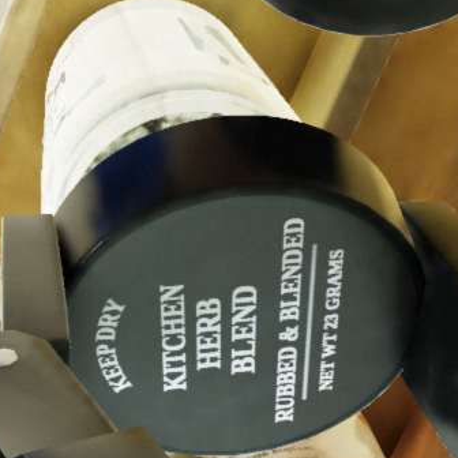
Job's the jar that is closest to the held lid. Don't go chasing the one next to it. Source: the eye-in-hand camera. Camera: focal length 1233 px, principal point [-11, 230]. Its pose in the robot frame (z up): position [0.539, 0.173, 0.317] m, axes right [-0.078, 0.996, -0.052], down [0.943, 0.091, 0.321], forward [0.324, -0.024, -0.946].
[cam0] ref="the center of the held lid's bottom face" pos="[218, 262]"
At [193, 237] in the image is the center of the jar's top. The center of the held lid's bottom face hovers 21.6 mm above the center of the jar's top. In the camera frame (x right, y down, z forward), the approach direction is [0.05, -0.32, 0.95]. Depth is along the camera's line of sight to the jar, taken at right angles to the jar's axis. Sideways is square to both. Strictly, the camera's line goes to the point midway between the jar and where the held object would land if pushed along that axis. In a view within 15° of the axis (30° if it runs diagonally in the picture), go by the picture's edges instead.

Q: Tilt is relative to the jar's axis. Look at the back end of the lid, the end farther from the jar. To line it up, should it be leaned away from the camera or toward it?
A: Toward it
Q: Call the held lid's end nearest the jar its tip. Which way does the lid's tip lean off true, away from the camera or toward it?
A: Toward
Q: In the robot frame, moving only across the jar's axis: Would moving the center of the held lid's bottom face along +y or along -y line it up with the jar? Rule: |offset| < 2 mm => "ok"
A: ok
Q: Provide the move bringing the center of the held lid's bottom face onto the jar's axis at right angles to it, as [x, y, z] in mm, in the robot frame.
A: [4.0, -0.7, 0.0]
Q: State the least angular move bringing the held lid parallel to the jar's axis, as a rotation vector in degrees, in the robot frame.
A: [5, -20, 0]
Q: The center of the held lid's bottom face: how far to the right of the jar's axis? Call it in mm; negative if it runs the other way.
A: 2.3
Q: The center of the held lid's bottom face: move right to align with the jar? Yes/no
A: no
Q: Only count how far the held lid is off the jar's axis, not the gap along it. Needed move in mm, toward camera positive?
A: -3.3 mm
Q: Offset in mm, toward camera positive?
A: 3.3 mm
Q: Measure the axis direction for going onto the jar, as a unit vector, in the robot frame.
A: [0.00, 0.00, -1.00]
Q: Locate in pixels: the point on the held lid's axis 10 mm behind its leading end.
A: [231, 312]
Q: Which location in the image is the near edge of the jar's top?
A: [148, 106]
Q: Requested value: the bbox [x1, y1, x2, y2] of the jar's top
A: [51, 99, 336, 366]
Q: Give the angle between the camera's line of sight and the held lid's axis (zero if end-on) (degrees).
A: 42
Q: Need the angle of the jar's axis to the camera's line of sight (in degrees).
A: 20
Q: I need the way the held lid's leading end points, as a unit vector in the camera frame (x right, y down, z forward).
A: [-0.02, -0.63, 0.77]
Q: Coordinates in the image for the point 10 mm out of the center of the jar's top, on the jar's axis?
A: [200, 260]
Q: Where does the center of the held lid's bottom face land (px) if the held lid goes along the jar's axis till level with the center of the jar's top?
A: [201, 213]
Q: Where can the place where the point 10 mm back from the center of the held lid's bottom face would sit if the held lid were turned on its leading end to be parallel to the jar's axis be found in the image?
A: [228, 289]
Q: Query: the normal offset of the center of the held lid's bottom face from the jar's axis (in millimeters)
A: 4.0
